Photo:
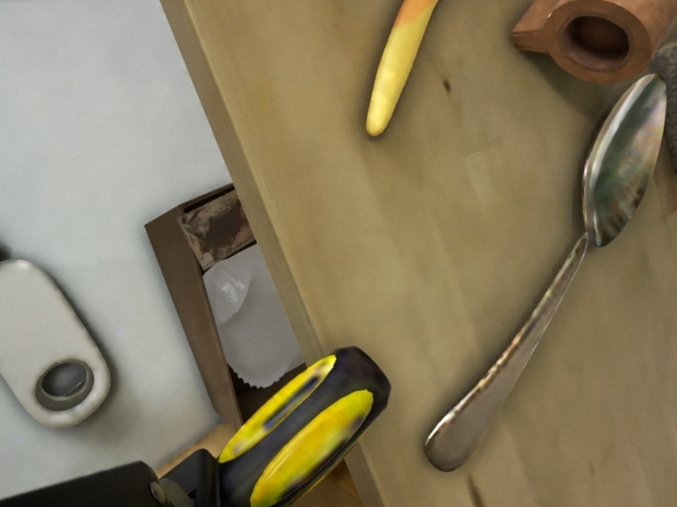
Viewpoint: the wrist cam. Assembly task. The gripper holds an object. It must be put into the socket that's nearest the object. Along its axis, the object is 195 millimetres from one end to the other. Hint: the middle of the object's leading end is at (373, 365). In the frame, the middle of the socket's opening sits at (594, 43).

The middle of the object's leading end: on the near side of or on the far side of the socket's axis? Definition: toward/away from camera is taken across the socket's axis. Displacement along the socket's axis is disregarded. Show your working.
Leading end at (373, 365), socket at (594, 43)
Gap along the axis ≈ 152.8 mm
Pushed straight in, it lands at (582, 58)
Its miss has a component of 19.3 px to the far side
Scale that way ≈ 1.98 px/mm
Offset = 19.3 / 1.98 = 9.7 mm
Final answer: far side
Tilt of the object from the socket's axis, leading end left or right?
right
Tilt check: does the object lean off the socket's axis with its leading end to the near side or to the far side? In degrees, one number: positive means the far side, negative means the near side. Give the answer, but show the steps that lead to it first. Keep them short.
If it were straight, the object would be seen about 79° from end-on
It's seen about 77° from end-on
Its rear end leans 79 - 77 = 2° to the near side, so its leading end points to the far side
Final answer: +2
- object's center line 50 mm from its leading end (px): (253, 478)
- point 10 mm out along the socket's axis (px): (583, 59)
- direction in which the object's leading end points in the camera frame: [0.75, -0.59, 0.29]
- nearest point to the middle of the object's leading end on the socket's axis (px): (377, 360)
